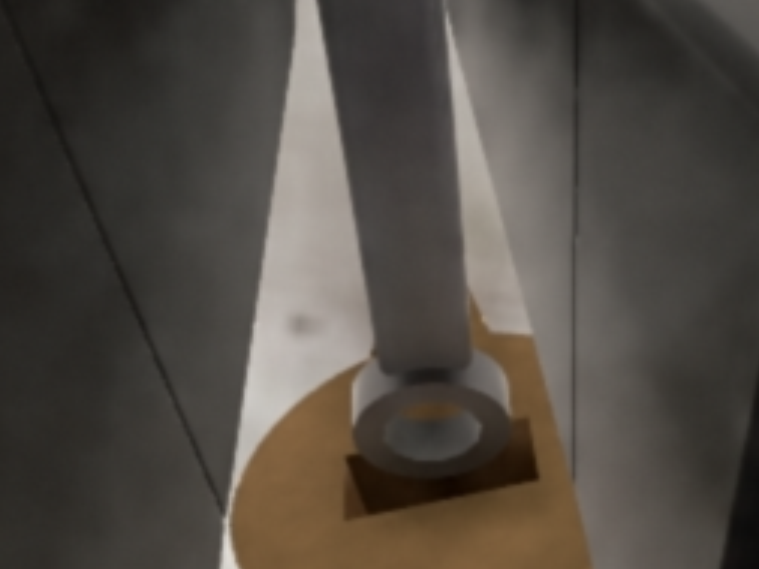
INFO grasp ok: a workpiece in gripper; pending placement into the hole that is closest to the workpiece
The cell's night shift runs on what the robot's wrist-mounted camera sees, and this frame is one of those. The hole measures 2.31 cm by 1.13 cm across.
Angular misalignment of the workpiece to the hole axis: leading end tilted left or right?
Left
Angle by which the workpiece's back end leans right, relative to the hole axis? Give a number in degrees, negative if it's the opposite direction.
5
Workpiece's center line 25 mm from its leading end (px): [416, 316]
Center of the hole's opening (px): [438, 467]
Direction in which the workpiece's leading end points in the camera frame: [0.04, 0.61, 0.79]
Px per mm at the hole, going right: 8.5
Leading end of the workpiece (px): [437, 457]
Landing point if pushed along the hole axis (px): [440, 467]
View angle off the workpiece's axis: 35 deg
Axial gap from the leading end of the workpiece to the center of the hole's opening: 0.0017 m
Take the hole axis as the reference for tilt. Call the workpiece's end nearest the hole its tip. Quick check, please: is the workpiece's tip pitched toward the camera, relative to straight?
No
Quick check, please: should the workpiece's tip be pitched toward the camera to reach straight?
Yes
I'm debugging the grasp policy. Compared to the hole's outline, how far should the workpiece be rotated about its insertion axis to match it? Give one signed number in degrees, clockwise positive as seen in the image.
-3°
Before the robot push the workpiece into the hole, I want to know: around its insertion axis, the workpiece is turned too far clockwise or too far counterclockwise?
Too far clockwise
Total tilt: 15 deg
